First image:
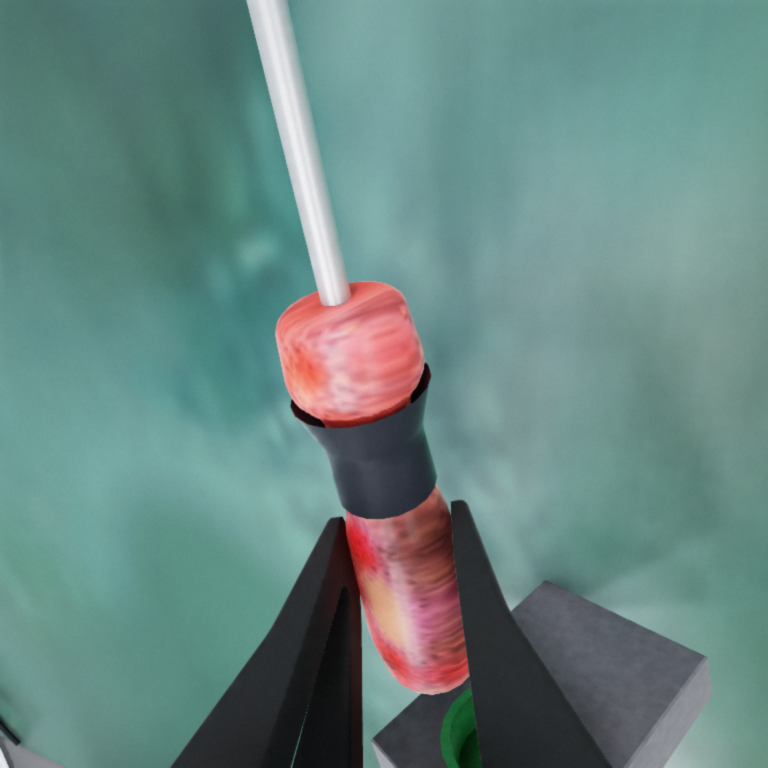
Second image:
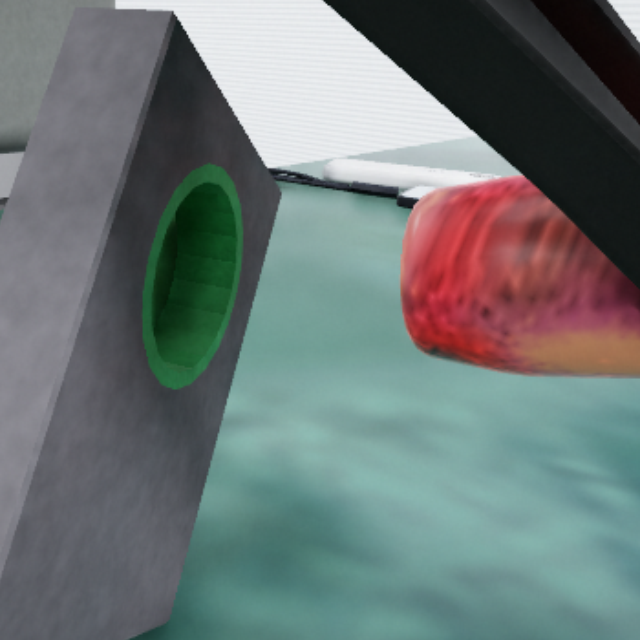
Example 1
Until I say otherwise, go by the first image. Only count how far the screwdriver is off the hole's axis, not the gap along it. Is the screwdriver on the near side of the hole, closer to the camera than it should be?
No

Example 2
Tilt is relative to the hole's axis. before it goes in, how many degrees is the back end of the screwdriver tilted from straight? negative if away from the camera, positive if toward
+12°

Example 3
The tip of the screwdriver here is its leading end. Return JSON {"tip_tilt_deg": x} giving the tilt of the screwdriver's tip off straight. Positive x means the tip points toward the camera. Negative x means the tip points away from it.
{"tip_tilt_deg": -12}

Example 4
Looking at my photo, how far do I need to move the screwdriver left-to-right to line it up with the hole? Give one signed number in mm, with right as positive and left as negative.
+12 mm
